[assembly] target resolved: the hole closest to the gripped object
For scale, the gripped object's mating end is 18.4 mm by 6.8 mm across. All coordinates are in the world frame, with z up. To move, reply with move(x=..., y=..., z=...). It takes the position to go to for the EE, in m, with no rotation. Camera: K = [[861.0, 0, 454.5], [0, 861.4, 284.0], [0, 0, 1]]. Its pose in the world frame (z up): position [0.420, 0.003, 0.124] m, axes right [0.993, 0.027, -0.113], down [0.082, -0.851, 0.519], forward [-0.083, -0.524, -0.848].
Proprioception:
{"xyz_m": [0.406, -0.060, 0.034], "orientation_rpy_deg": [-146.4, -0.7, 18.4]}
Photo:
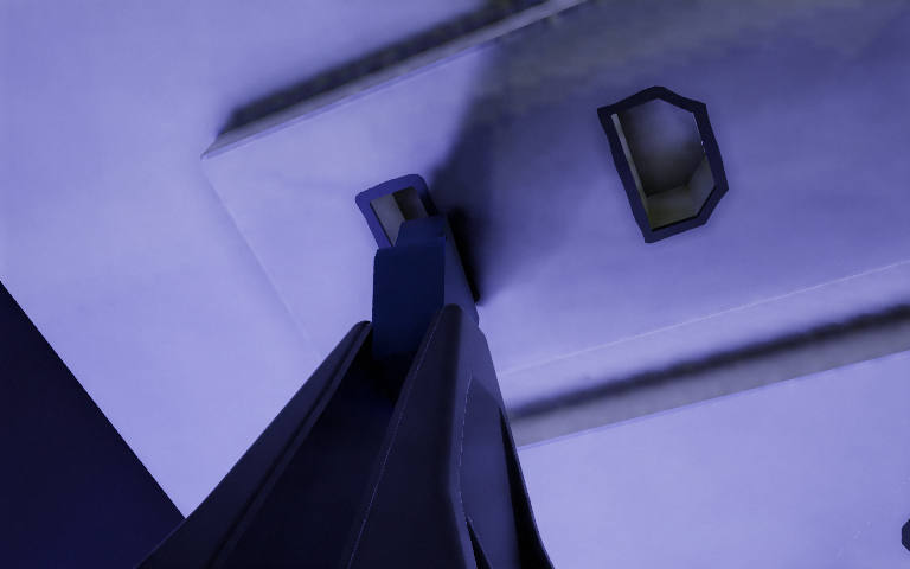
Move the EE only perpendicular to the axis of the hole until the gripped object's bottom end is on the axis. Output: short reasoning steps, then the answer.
Now at [0.406, -0.060, 0.034]
Move by [-0.004, 0.002, 0.000]
x: 0.406 - 0.004 = 0.402
y: -0.060 + 0.002 = -0.058
z: 0.034 + 0.000 = 0.034
Answer: move(x=0.402, y=-0.058, z=0.034)

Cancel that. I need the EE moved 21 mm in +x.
move(x=0.427, y=-0.060, z=0.034)
